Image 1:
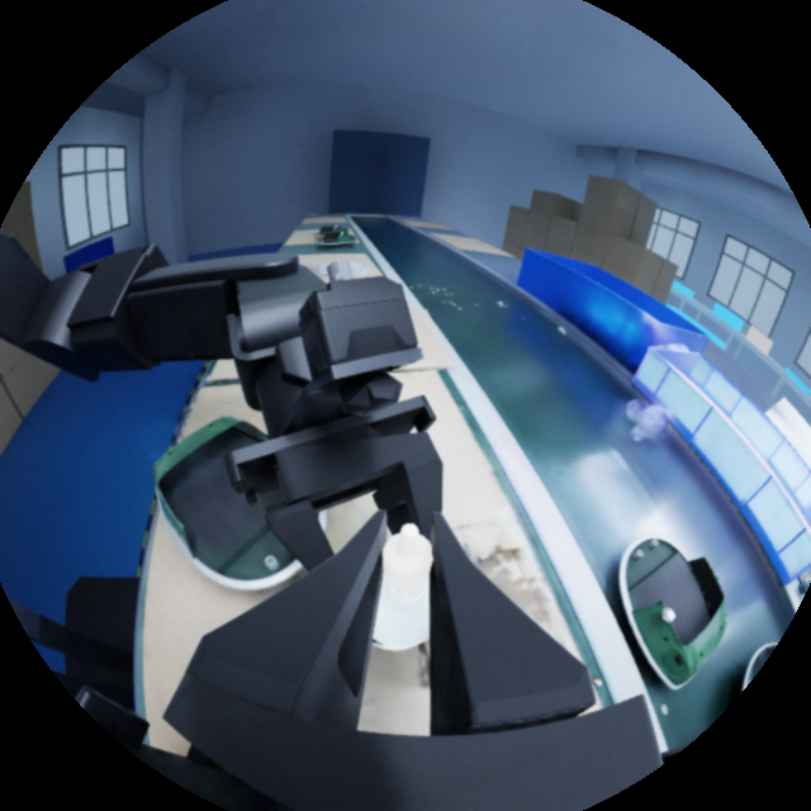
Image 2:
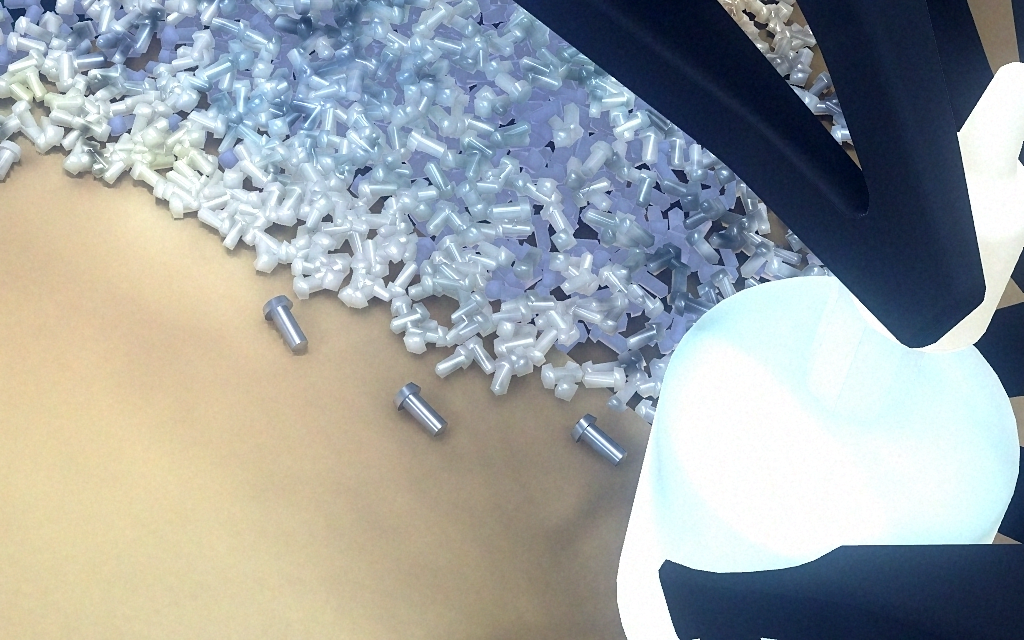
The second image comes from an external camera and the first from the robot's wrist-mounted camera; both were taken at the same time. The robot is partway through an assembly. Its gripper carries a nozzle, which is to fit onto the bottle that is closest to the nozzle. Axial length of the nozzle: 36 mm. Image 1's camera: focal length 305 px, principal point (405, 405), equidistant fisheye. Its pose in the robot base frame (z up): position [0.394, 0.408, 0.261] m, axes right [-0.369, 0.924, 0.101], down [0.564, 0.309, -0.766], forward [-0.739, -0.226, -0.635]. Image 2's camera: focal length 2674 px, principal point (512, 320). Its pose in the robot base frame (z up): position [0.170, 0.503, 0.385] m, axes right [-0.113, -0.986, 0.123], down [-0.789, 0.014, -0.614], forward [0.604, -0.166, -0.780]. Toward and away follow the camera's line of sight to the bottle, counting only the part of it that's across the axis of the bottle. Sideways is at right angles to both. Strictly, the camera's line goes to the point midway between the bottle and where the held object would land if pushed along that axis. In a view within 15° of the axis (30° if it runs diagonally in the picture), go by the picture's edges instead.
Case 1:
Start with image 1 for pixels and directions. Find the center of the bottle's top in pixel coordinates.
(410, 580)
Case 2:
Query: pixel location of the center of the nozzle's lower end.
(406, 571)
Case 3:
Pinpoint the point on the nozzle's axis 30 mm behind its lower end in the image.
(406, 537)
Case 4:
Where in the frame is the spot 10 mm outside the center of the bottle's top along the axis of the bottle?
(413, 571)
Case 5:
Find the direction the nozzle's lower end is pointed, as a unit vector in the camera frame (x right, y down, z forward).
[0.00, 0.77, 0.64]
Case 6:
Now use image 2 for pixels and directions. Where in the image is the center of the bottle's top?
(890, 291)
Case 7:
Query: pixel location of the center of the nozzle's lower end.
(919, 296)
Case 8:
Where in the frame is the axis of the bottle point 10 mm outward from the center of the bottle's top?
(910, 236)
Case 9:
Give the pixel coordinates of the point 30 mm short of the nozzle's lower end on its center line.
(1010, 116)
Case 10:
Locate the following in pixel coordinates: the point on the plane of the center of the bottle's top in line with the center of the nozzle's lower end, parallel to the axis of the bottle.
(915, 306)
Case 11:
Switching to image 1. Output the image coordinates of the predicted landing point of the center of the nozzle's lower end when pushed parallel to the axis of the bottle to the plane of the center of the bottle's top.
(406, 572)
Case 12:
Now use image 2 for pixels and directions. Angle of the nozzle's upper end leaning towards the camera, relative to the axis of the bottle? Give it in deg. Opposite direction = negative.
-4
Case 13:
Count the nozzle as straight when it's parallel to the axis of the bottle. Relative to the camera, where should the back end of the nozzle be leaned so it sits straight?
Toward the camera
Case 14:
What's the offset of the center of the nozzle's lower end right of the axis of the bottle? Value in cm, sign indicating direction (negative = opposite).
0.34
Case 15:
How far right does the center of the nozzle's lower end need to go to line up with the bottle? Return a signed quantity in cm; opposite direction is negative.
-0.34
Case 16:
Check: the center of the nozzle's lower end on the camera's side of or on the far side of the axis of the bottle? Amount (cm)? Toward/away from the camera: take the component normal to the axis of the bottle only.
camera's side, 0.08 cm
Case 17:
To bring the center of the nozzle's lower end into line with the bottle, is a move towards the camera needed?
no
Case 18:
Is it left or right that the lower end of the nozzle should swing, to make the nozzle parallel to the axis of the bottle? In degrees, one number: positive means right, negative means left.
4
